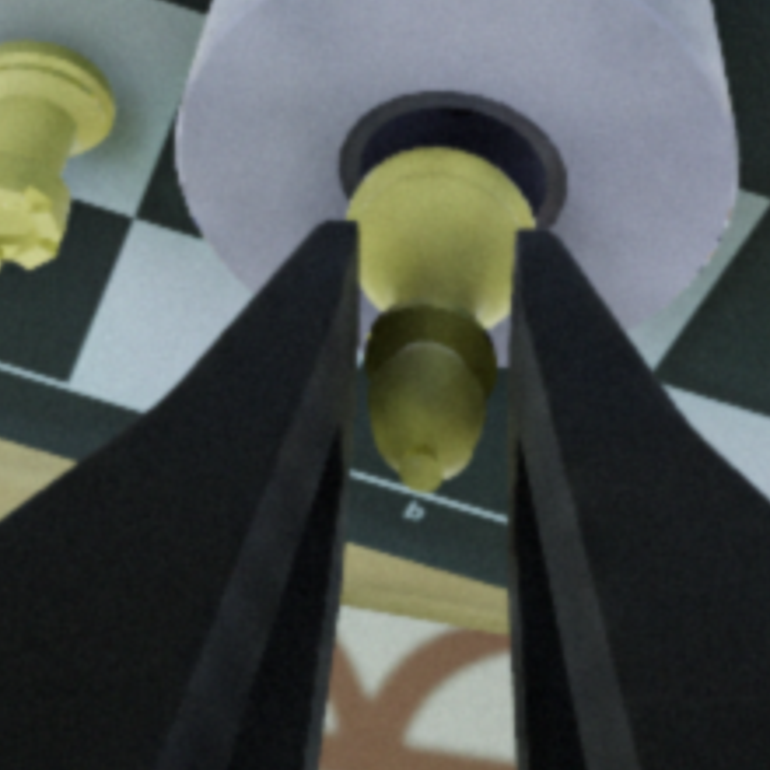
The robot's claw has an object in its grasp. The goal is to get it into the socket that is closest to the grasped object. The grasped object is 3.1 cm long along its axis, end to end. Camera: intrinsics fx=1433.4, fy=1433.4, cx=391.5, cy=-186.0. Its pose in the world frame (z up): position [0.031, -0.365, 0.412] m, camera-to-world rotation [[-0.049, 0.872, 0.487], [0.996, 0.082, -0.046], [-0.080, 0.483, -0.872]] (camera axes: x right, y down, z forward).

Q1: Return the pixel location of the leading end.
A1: (441, 231)

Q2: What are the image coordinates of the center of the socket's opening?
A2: (452, 178)

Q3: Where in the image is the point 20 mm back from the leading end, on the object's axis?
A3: (436, 362)

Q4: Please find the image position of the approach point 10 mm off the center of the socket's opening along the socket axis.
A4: (447, 260)

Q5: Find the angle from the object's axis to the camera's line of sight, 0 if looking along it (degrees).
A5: 28

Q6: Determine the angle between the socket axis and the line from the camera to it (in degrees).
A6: 43

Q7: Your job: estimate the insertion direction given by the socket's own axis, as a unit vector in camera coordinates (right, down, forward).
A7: [0.08, -0.48, 0.87]

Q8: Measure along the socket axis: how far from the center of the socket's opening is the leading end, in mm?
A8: 6.9 mm

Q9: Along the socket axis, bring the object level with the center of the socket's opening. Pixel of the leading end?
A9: (445, 176)

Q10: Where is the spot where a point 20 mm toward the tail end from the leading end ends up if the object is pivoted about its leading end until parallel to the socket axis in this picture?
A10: (428, 427)

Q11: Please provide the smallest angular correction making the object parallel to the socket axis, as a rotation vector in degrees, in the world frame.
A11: [1, 18, 0]

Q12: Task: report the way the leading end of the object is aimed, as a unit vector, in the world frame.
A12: [0.30, -0.01, -0.95]

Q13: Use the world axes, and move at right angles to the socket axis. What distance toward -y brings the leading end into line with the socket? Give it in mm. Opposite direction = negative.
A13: -0.7

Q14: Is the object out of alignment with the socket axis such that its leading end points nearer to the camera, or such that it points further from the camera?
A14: further

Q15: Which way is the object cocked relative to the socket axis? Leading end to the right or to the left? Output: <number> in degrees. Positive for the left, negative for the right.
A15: 1

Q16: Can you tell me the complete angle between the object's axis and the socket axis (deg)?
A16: 18
